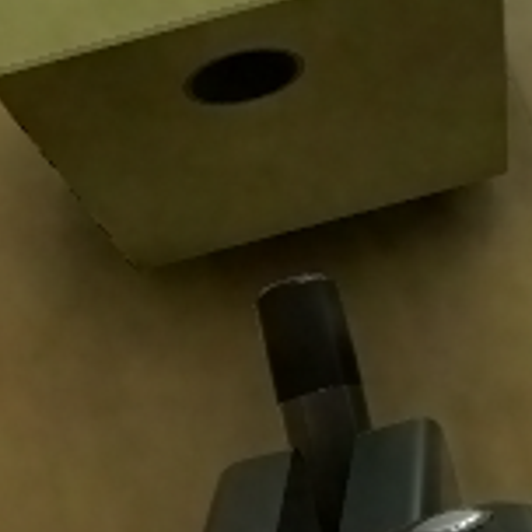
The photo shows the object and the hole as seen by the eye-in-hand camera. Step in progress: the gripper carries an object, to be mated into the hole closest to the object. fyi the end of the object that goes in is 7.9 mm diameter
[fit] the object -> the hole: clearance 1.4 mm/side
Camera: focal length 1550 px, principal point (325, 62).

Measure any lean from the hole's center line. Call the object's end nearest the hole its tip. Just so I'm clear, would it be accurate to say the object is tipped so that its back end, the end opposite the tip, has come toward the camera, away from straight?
No

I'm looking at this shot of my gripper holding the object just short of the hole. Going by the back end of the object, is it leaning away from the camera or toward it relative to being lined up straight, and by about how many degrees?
Away from the camera, 6°
